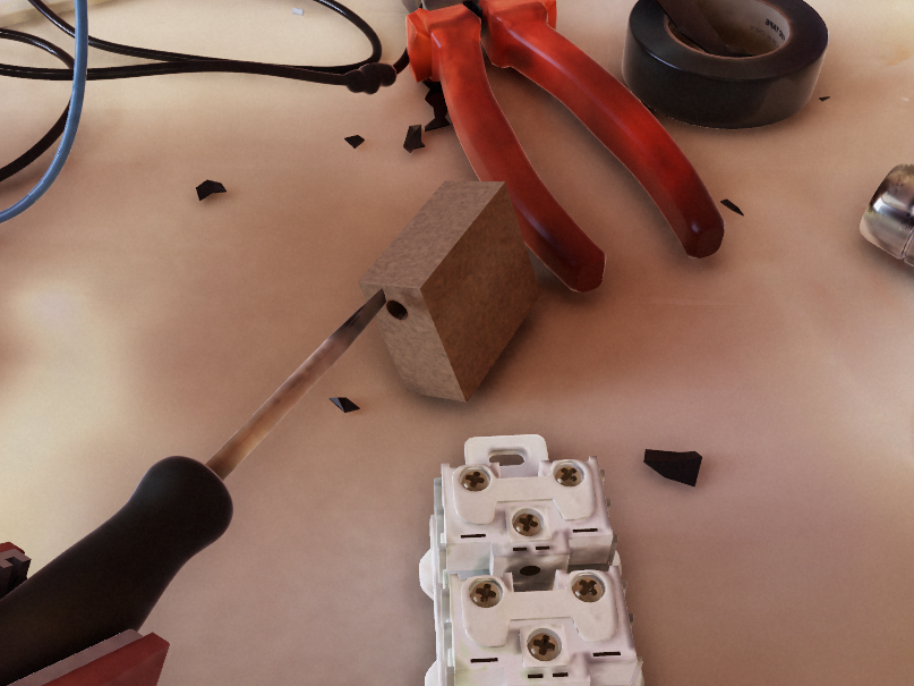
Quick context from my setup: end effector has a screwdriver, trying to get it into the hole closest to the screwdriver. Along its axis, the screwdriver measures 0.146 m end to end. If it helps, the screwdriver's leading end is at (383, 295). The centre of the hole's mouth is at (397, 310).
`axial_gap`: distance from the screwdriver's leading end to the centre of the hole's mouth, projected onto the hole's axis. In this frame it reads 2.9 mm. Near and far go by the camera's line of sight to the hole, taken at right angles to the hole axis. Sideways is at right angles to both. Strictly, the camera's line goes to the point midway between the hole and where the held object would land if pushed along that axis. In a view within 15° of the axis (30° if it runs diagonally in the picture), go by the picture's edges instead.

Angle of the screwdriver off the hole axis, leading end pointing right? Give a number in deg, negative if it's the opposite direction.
+3.2

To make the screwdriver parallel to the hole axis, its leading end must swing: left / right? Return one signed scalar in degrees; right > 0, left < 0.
-3.2

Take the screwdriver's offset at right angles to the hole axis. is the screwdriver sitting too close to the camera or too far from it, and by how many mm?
too close to the camera, 5.2 mm

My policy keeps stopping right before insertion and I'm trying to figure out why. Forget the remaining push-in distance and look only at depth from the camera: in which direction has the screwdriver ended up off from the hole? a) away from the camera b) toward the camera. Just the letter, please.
b

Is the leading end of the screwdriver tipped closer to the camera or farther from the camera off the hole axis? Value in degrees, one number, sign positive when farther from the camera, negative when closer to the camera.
+4.1

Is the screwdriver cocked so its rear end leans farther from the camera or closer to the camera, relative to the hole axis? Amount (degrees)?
Closer, 4.1°

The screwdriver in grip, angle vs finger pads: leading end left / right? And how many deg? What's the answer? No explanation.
Left, 0.4°
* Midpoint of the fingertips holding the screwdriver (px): (67, 640)
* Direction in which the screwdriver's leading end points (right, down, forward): [0.51, -0.60, 0.62]
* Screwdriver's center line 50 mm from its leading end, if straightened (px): (254, 452)
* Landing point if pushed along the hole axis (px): (390, 287)
